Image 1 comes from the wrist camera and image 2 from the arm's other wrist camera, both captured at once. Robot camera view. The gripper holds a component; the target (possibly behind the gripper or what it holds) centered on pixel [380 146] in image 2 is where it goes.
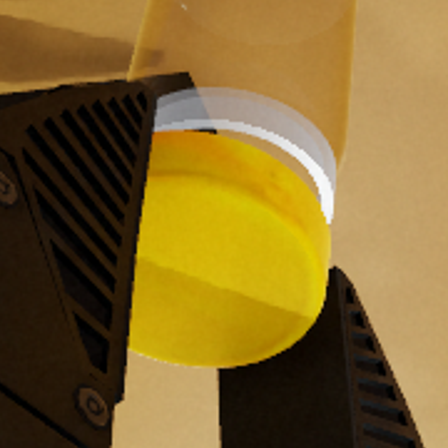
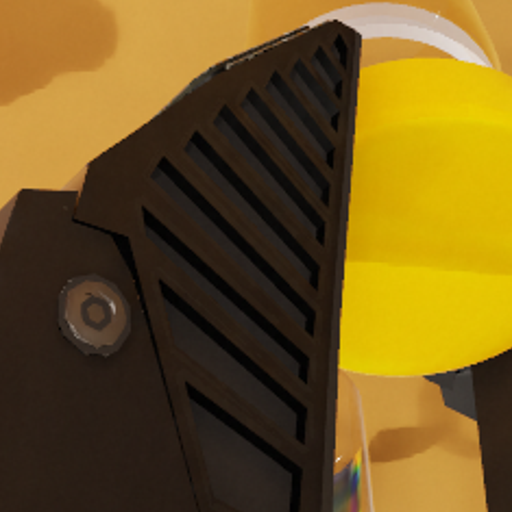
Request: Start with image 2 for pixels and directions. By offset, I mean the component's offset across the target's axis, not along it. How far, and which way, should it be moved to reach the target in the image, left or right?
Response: 3 mm left
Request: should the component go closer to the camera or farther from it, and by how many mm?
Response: closer to the camera, 2 mm
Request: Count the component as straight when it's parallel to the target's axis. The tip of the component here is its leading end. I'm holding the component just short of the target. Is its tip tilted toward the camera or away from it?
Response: Toward the camera.
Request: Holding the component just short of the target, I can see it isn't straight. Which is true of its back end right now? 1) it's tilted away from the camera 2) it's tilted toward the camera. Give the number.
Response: 1
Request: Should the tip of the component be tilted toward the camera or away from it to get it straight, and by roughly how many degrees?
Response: Away from the camera, 7°
